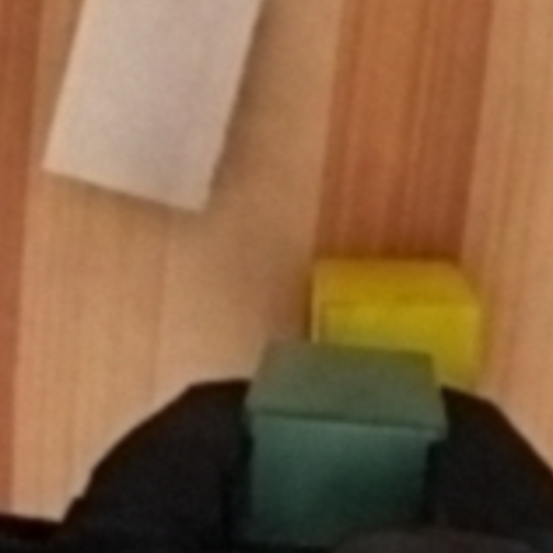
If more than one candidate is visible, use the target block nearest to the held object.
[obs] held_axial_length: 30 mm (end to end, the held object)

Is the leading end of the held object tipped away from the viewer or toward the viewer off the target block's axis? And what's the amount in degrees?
0°
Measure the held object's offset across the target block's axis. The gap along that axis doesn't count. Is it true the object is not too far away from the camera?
No
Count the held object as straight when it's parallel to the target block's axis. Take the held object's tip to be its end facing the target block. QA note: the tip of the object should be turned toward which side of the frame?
Left
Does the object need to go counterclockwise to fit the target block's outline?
Yes
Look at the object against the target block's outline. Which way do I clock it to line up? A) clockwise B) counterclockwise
B
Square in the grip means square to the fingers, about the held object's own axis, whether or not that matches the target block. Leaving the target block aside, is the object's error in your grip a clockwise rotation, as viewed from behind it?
Yes
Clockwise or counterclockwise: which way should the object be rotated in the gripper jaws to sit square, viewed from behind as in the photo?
Counterclockwise
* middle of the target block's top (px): (398, 377)
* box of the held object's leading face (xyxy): [250, 333, 435, 501]
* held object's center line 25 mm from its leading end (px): (336, 490)
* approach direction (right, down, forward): [-0.01, -0.12, 0.99]
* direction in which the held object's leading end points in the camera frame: [0.07, -0.14, 0.99]
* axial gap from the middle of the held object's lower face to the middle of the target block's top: 10.2 mm
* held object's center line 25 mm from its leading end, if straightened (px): (350, 487)
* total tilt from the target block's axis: 5°
